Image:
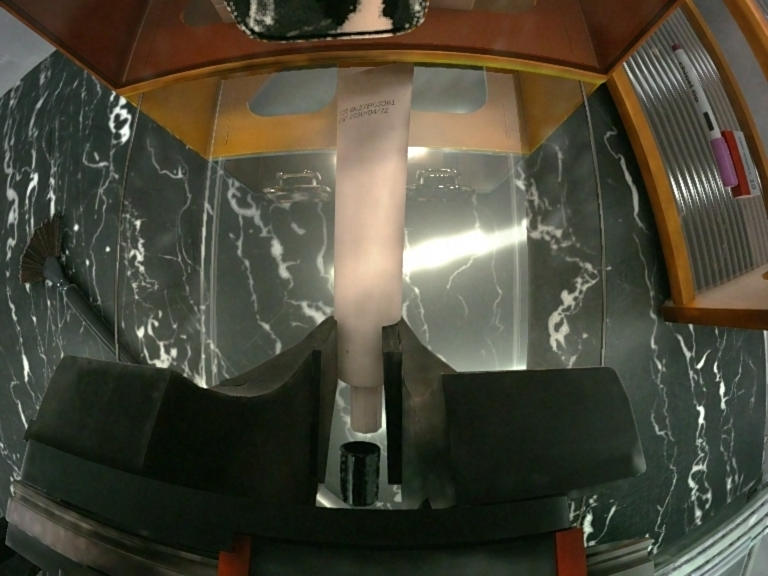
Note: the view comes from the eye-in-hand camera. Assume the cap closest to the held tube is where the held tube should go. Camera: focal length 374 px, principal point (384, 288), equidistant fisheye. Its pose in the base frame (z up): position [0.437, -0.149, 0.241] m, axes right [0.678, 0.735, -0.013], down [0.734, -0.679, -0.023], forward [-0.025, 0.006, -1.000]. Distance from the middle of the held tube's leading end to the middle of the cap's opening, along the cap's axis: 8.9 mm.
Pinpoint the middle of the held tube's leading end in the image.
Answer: (365, 426)

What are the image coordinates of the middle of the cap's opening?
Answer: (360, 447)

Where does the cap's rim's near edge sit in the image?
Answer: (359, 454)

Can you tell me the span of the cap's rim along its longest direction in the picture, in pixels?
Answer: 34 px

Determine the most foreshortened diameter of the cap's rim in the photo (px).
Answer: 13 px

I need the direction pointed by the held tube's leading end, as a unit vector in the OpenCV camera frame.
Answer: [-0.02, 0.99, 0.11]

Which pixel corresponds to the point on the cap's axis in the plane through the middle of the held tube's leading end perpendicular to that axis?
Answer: (360, 428)

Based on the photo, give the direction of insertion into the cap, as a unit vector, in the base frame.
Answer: [0.71, -0.70, 0.02]

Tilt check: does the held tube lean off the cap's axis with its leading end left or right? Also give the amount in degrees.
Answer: Right, 1 deg

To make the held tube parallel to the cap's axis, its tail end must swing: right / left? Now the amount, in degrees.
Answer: Right, 1 deg

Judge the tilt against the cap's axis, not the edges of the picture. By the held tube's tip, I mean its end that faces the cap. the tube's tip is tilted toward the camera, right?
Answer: no

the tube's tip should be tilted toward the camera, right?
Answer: yes

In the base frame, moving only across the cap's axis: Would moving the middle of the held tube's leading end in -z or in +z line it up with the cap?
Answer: +z

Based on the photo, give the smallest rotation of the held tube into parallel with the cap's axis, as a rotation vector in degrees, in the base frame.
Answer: [-6, -6, 0]
